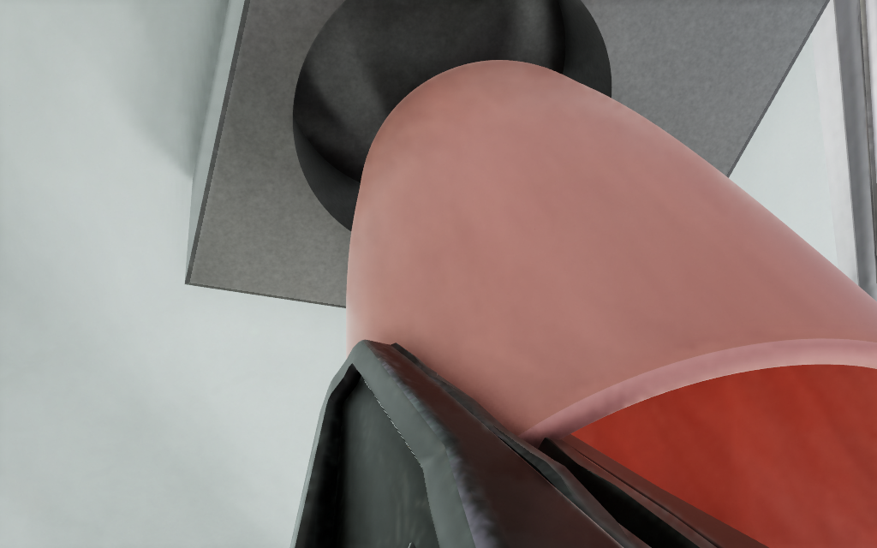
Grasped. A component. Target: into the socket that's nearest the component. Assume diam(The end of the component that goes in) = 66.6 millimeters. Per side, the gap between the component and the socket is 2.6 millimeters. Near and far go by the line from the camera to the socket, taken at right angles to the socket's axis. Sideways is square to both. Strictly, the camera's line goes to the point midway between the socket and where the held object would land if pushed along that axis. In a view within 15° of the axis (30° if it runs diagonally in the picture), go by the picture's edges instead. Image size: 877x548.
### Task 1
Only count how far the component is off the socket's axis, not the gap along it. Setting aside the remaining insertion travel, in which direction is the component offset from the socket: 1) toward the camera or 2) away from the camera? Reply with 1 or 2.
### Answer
2
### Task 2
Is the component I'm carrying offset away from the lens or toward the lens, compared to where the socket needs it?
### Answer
It's offset away from the lens.
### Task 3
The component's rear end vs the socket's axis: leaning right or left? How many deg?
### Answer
left, 1.1 degrees
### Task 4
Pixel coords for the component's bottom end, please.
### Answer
(484,174)
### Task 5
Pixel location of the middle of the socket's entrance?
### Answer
(456,120)
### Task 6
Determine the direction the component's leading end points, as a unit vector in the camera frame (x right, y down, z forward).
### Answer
[-0.19, -0.57, 0.80]
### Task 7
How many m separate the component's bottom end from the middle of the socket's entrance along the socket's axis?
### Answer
0.0075 m
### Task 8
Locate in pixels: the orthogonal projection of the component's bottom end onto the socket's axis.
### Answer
(464,134)
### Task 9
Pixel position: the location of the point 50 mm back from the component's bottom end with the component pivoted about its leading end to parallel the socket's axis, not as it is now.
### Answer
(556,309)
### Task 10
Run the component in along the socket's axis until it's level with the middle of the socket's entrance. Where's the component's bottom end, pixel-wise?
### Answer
(475,159)
